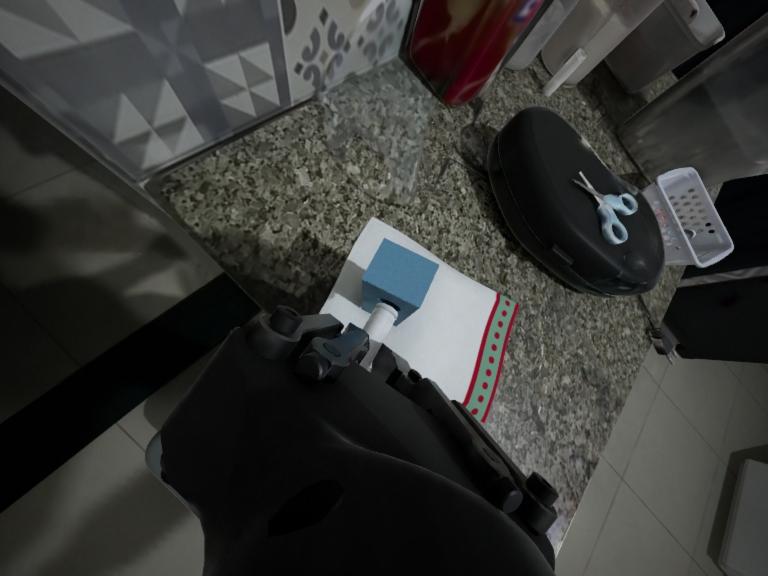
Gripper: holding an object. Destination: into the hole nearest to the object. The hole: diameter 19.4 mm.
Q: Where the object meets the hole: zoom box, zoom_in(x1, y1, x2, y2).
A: zoom_in(330, 280, 430, 380)
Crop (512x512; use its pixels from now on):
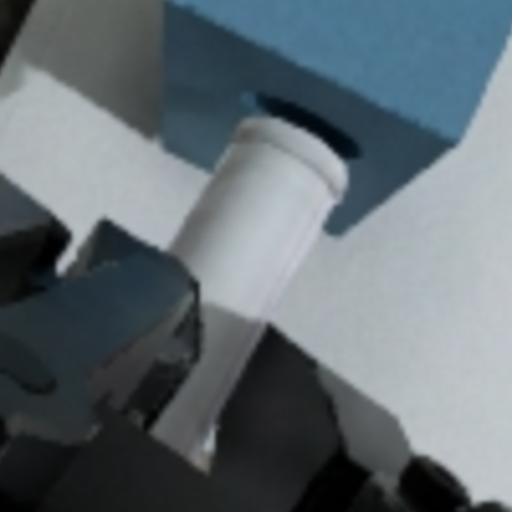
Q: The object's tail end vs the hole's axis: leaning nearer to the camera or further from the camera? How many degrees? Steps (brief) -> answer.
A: If it were straight, the object would be seen about 78° from end-on
It's seen about 67° from end-on
Its tail end leans 78 - 67 = 11° nearer to the camera, so its leading end points further from the camera
Answer: nearer, 11 degrees
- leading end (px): [294, 151]
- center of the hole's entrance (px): [301, 126]
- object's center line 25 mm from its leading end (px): [210, 299]
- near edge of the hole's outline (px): [308, 111]
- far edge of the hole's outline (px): [294, 139]
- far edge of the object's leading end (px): [283, 172]
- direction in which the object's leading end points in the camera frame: [0.46, -0.76, 0.45]
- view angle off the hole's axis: 76 degrees
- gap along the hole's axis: 2.9 mm
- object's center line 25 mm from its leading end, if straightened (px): [216, 308]
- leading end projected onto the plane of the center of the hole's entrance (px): [302, 134]
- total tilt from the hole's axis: 11 degrees
